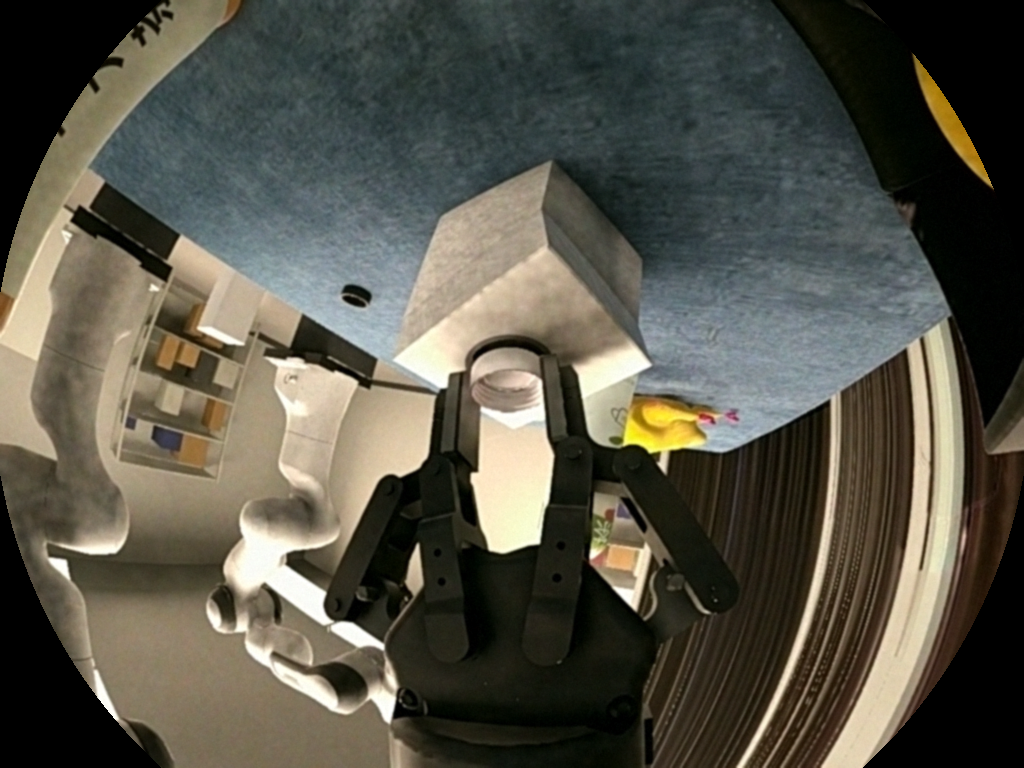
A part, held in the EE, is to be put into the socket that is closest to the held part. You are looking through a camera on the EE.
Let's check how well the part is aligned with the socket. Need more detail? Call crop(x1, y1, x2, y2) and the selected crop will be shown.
crop(420, 270, 580, 430)
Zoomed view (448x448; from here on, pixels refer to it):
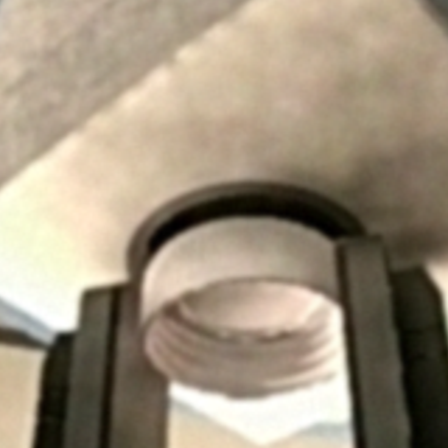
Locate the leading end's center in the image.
[249, 282]
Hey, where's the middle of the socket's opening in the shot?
[250, 268]
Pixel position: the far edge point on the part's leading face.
[250, 340]
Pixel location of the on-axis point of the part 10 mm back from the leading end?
[250, 336]
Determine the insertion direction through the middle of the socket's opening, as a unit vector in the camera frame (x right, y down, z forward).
[-0.02, -0.80, 0.60]
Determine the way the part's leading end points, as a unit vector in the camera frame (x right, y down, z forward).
[-0.02, -0.82, 0.58]
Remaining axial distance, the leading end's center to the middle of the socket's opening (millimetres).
1.5 mm
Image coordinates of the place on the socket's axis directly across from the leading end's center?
[250, 276]
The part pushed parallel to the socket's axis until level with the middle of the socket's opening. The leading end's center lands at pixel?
[248, 274]
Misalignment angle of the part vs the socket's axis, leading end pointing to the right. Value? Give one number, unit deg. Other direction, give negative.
0
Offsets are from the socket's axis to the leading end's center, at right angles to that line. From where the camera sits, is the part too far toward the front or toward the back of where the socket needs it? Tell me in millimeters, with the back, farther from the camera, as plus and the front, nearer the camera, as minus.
+1.5 mm
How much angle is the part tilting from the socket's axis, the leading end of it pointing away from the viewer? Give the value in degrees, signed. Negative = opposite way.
-1
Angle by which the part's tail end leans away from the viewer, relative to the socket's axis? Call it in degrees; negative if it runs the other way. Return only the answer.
1
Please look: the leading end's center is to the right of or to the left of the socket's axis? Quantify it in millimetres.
0.2 mm left
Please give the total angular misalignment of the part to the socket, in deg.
1
